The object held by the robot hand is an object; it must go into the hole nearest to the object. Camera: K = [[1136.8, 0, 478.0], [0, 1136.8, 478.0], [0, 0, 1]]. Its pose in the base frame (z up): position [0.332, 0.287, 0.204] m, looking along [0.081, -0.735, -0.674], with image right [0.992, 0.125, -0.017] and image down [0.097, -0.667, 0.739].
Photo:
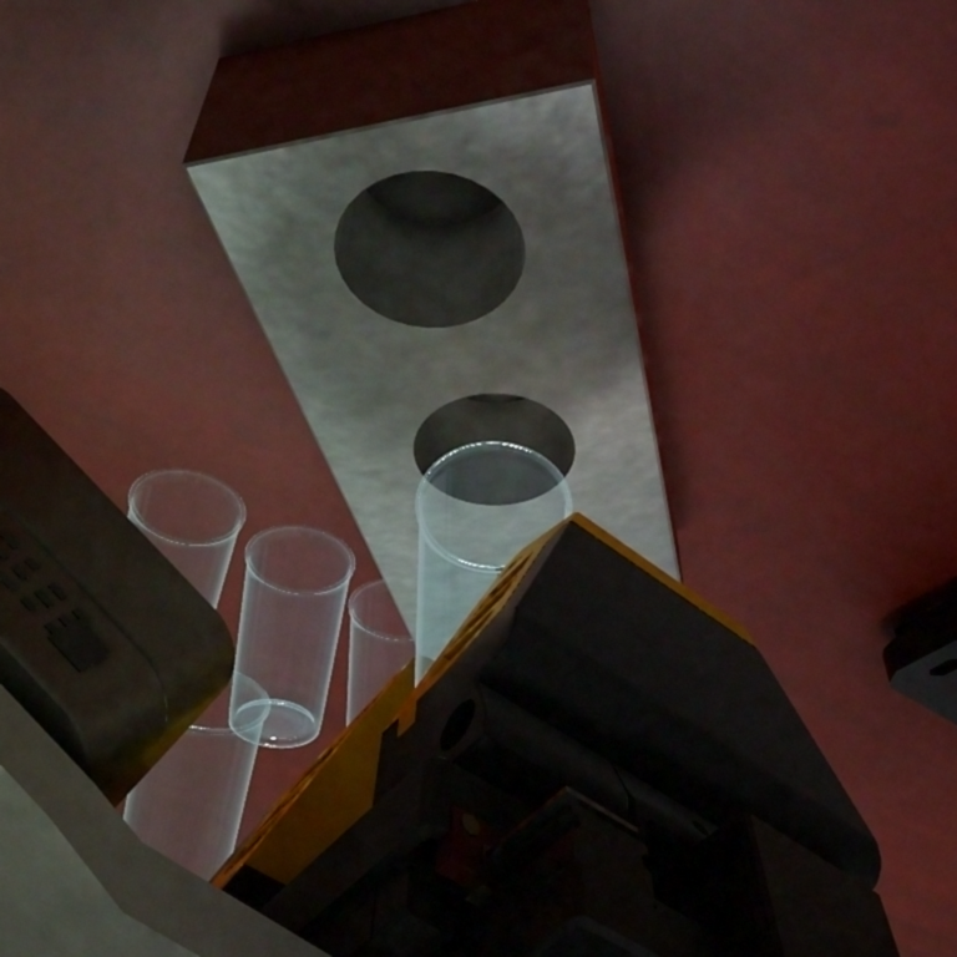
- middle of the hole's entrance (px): (494, 452)
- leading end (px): (493, 507)
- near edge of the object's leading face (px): (494, 439)
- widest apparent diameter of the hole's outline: 162 px
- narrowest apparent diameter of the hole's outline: 112 px
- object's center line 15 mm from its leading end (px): (492, 551)
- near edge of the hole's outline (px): (494, 393)
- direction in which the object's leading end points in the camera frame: [0.03, -0.55, 0.84]

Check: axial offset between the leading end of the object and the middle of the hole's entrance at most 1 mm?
no
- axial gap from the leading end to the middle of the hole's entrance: 16 mm
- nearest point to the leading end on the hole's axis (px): (493, 507)
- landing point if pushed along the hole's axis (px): (494, 451)

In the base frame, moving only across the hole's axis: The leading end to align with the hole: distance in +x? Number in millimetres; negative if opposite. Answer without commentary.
0

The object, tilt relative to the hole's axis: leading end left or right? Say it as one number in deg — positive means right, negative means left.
+1

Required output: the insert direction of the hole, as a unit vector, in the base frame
[0.00, 0.00, -1.00]

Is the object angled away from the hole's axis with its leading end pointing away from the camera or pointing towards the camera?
away

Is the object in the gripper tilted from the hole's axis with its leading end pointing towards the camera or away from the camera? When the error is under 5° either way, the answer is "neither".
away

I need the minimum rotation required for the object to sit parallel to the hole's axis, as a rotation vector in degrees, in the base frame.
[14, 3, 0]

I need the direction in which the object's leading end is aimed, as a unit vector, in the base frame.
[0.05, -0.25, -0.97]
